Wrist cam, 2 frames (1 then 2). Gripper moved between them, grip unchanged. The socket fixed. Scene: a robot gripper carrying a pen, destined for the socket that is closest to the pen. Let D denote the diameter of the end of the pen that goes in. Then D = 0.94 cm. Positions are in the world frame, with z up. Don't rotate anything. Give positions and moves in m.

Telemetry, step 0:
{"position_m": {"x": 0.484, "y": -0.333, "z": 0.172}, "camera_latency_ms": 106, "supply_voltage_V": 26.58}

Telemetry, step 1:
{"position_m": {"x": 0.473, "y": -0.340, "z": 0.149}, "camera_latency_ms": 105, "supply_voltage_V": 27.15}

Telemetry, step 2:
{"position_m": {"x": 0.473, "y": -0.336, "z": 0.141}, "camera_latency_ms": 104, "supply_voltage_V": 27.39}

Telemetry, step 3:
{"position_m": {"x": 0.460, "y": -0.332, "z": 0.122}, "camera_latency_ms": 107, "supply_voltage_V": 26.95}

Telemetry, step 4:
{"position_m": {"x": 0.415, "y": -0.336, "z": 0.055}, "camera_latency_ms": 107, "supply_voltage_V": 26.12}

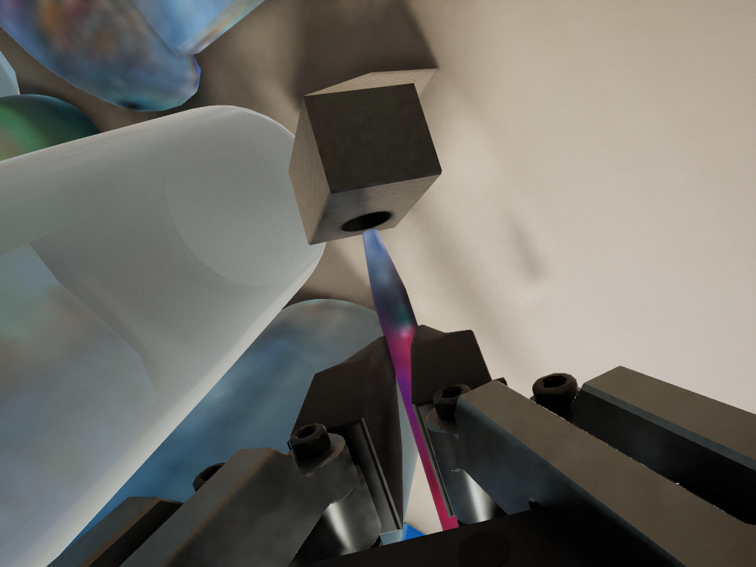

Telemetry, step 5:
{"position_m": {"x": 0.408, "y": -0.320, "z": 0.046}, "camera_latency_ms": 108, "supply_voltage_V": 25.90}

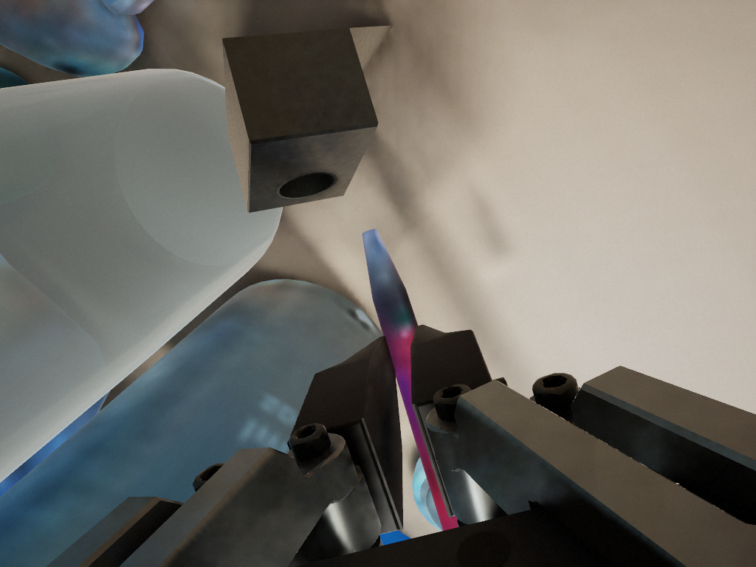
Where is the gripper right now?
{"x": 0.408, "y": -0.320, "z": 0.046}
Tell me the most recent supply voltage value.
25.90 V
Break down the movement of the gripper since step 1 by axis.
{"x": -0.065, "y": 0.020, "z": -0.103}
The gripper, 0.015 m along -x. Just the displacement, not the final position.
{"x": -0.015, "y": 0.000, "z": 0.000}
